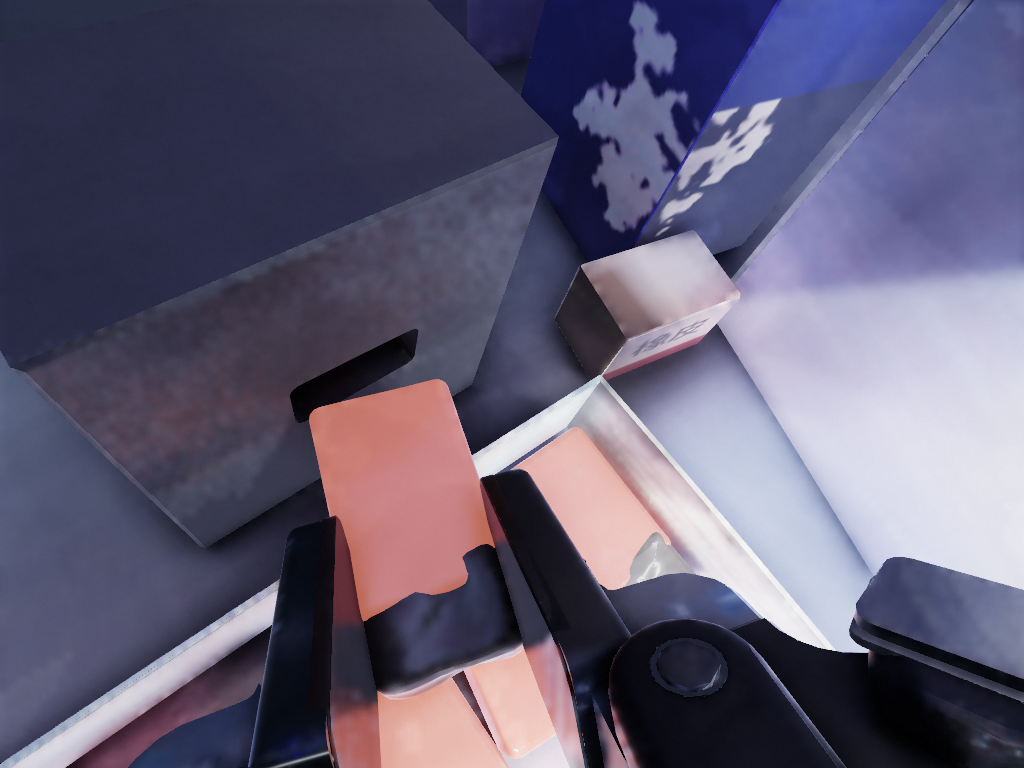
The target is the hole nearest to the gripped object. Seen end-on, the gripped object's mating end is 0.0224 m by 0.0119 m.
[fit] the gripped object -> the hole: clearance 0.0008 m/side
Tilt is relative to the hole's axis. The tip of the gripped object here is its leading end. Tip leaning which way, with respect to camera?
Away from the camera.
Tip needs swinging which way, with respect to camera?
Toward the camera.
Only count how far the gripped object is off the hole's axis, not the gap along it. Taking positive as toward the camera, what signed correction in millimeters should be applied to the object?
+0.8 mm
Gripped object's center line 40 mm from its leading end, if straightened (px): (530,605)
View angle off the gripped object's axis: 61°
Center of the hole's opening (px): (358,374)
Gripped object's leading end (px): (381,404)
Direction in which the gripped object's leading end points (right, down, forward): [-0.33, -0.83, 0.45]
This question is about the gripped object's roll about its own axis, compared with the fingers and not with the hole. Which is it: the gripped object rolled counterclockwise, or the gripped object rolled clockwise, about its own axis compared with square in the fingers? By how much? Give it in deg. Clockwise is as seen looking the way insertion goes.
0°
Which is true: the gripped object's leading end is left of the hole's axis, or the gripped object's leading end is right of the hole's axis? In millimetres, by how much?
0.0 mm
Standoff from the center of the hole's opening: 6.5 mm
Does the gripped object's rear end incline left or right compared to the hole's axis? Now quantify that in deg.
Left, 18°
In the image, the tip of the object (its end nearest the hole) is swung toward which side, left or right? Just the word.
right
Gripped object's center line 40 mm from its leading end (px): (450,650)
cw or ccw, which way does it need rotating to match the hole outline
cw
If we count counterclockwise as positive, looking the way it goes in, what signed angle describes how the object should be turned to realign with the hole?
-7°
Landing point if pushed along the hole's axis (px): (359,375)
